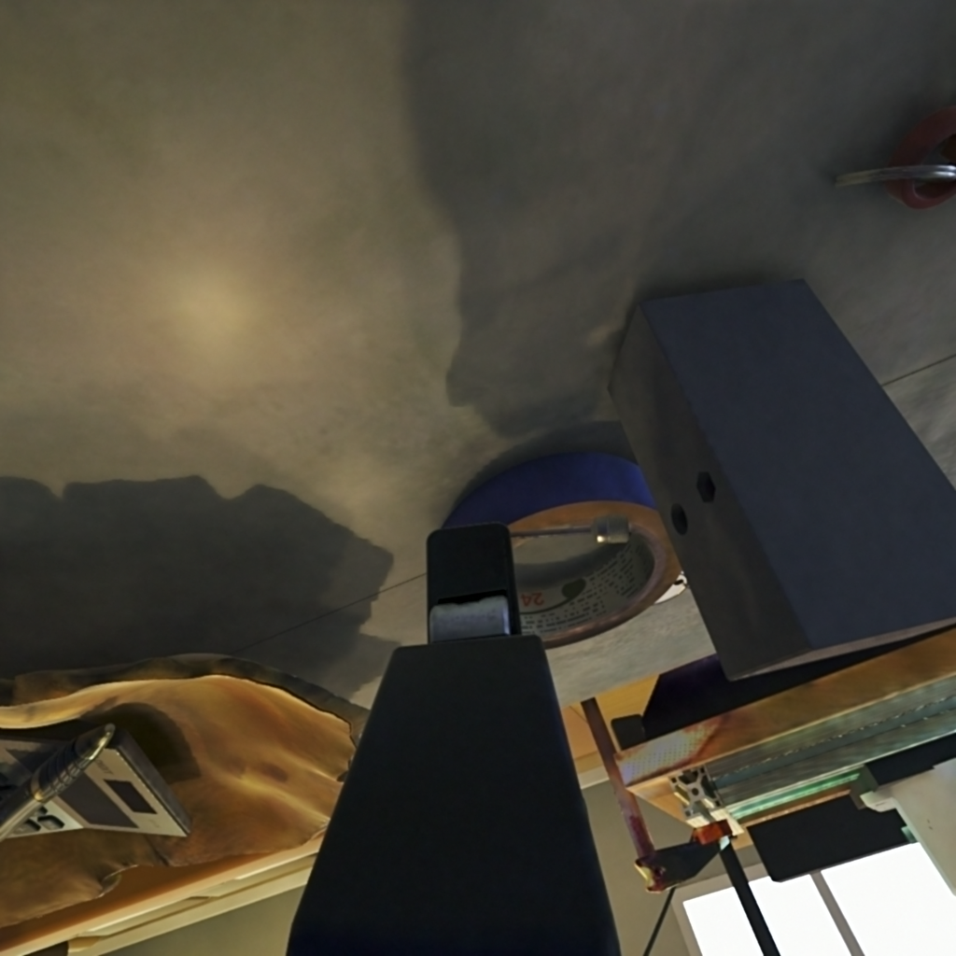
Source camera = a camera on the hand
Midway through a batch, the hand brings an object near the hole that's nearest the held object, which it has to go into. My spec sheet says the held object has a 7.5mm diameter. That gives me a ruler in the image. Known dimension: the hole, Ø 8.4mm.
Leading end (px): (626,527)
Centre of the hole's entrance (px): (679,519)
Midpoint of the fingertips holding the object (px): (469,536)
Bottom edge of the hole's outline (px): (683,535)
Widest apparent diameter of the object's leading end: 29 px
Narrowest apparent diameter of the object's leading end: 5 px
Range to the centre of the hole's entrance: 14.9 cm
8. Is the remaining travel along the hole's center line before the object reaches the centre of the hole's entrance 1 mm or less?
No
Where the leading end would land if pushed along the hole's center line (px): (669,519)
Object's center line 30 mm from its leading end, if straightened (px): (516,549)
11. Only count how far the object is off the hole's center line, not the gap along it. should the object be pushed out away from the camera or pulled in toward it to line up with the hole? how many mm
pulled in toward the camera, 5.3 mm
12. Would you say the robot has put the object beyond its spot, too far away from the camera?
Yes
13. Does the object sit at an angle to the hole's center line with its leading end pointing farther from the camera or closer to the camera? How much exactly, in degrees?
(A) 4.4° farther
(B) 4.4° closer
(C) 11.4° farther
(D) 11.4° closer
D
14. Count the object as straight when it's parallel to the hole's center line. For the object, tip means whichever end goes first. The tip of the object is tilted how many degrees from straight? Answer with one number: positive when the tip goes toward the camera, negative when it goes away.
+11.4°
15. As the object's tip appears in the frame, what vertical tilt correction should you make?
Tip tilted up
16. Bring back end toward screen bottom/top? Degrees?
Toward screen bottom, 7.5°
